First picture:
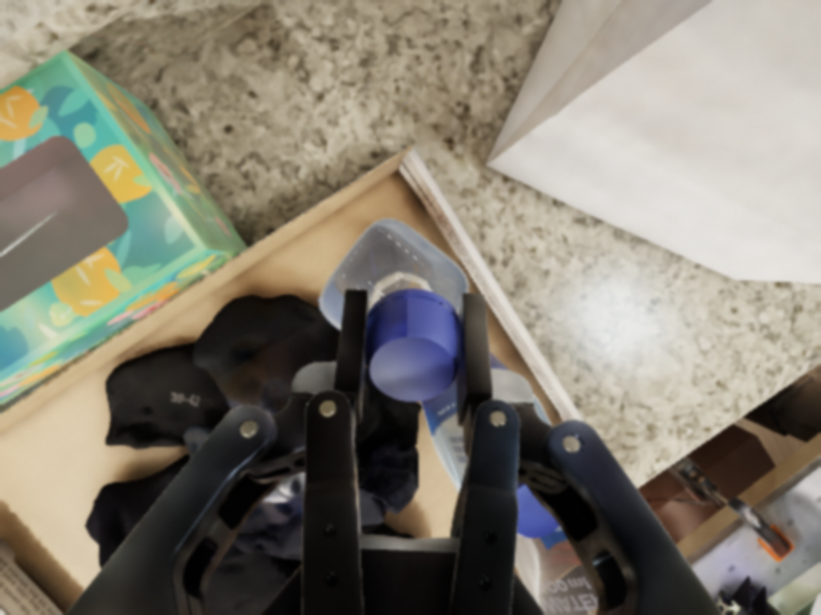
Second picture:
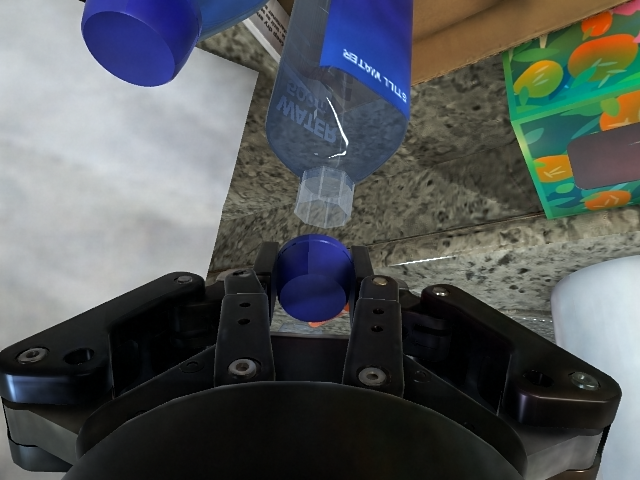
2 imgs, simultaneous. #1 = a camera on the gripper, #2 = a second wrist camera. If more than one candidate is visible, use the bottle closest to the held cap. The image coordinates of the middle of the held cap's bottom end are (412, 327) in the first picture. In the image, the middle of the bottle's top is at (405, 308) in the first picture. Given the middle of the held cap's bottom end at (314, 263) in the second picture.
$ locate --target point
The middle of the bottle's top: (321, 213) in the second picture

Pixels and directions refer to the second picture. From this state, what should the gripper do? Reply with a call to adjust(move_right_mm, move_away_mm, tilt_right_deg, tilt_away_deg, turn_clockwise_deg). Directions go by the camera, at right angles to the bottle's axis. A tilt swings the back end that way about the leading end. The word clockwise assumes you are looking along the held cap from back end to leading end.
adjust(-0.3, 2.8, -4, 26, 0)
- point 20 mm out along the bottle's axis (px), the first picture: (412, 316)
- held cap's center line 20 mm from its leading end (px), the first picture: (412, 367)
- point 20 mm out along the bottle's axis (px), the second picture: (315, 253)
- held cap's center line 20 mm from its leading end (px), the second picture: (312, 296)
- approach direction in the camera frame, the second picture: [0.14, -0.87, 0.47]
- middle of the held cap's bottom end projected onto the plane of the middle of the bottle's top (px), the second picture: (322, 210)
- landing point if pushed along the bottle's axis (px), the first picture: (404, 316)
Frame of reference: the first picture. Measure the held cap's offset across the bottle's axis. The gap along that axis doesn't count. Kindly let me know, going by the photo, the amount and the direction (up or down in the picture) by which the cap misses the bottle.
Down, 3 mm
